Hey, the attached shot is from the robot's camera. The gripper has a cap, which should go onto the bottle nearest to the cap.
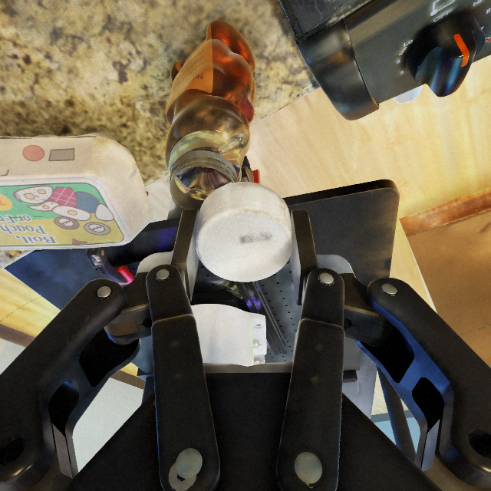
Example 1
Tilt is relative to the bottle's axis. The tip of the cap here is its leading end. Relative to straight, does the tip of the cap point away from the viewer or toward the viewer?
away

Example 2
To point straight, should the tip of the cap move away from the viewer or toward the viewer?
toward

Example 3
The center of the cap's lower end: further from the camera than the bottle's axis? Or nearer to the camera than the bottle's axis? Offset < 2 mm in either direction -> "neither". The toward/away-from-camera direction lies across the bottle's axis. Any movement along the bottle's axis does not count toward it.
nearer

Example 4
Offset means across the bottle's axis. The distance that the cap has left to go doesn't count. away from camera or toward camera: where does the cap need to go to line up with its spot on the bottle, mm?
away from camera, 5.9 mm

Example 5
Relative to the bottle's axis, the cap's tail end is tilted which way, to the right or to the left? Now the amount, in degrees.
0.8 degrees left

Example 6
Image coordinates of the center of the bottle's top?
(203,191)

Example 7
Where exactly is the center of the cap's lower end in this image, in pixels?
(244,221)

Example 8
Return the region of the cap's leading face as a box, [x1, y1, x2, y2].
[198, 181, 289, 255]

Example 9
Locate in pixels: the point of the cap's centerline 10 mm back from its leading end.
(244,235)

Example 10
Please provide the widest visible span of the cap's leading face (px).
91

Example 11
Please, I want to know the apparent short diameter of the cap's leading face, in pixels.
74

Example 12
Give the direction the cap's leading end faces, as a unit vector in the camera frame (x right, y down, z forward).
[-0.01, -0.64, 0.77]

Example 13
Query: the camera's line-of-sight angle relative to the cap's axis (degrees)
36.1

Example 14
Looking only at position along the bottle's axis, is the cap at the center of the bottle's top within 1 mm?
no

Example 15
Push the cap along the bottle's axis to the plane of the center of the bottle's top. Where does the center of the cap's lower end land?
(243,185)

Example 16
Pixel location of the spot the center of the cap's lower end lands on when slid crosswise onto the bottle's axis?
(199,228)

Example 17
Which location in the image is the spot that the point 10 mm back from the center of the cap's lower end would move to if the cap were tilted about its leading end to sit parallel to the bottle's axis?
(244,238)
